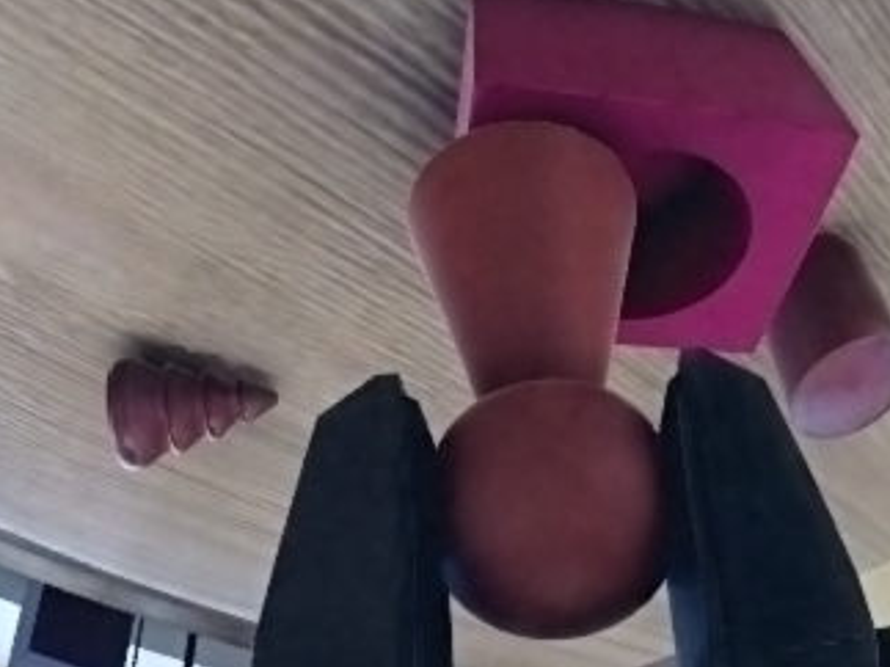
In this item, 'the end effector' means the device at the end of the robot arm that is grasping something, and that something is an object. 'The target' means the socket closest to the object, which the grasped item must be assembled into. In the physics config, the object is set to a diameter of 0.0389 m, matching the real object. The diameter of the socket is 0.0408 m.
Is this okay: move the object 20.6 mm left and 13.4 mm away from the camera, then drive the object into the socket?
Not yet. That move goes the wrong way. Shift the object 20.6 mm right and 13.4 mm away from the camera. Then guide it straight in.
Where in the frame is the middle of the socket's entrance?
(645, 242)
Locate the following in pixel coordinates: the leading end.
(521, 214)
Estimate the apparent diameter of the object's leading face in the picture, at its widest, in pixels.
229 px
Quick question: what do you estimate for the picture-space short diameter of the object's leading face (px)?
176 px
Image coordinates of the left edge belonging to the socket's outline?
(536, 261)
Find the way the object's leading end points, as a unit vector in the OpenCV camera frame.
[-0.04, -0.78, 0.63]
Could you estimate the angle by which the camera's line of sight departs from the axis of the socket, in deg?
42°
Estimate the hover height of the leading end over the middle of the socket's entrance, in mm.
2.5 mm
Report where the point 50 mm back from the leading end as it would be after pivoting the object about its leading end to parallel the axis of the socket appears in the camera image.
(543, 461)
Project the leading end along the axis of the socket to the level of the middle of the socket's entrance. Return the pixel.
(521, 205)
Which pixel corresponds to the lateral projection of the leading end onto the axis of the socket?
(647, 251)
